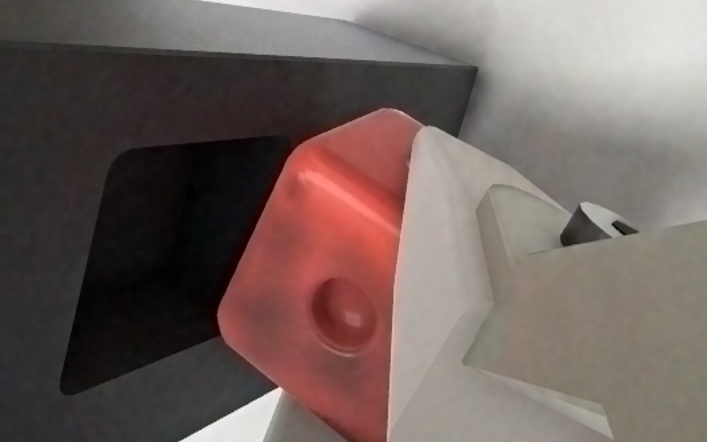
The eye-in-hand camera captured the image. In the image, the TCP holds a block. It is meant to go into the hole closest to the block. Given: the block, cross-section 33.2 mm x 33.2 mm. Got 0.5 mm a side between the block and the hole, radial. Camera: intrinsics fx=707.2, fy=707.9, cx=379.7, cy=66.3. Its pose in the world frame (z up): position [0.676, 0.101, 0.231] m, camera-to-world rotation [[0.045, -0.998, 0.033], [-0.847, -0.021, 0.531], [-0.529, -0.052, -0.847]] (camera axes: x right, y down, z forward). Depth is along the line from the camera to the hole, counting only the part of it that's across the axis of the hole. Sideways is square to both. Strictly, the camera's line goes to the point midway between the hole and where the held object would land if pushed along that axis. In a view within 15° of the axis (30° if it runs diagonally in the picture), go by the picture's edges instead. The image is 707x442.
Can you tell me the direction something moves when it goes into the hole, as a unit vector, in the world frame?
[0.28, 0.96, 0.00]
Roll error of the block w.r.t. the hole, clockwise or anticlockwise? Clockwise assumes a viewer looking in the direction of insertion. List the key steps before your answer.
Across its leading end, its midline runs from (263, 285) to (345, 116)
Matched to the hole, that would run from (260, 287) to (347, 115)
So it's rolled about 3° anticlockwise
Answer: Anticlockwise
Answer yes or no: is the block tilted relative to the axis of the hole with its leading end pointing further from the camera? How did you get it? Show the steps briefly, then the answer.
If it were straight, the block would be seen about 58° from end-on
It's seen about 74° from end-on
Its tail end leans 74 - 58 = 16° further from the camera, so its leading end points nearer to the camera
Answer: No
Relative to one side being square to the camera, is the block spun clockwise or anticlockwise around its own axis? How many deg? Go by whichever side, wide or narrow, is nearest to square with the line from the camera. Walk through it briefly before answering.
Across its leading end, its midline runs from (263, 285) to (345, 116)
Square to the camera, that would run from (239, 294) to (361, 119)
So it's rolled about 30° anticlockwise
Answer: 30° anticlockwise
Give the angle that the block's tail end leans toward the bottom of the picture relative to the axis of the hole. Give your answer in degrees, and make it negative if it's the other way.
5
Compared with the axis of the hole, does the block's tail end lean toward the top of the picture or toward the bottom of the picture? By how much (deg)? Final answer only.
5° down
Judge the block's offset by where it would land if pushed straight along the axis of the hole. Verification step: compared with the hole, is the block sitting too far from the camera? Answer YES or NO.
YES
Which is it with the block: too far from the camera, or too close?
Too far from the camera, 9.4 mm.
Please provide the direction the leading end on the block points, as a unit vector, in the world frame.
[0.47, 0.86, 0.21]
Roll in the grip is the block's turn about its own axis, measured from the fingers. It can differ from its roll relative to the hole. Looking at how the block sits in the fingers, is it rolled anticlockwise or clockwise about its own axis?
Anticlockwise
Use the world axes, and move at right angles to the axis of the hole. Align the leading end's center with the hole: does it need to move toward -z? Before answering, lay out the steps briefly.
Move toward the bottom of the picture ≈ 14.3 mm, along [-0.85, 0.25, 0.46]
Move further from the camera ≈ -9.4 mm, along [-0.44, 0.13, -0.89]
z: 14.3 × 0.46 + -9.4 × -0.89 = 14.9 mm
Answer: No
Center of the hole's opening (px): (189, 252)
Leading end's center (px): (302, 204)
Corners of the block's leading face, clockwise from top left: (289, 139), (386, 100), (311, 250), (201, 330)
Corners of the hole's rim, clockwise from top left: (112, 150), (295, 133), (244, 325), (54, 402)
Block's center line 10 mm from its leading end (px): (354, 241)
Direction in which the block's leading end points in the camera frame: [-0.82, -0.50, 0.29]
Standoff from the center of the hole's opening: 6.4 mm
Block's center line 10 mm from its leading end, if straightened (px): (353, 231)
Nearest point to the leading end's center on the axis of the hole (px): (219, 272)
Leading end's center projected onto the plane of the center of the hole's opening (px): (273, 188)
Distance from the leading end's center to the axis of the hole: 17.1 mm
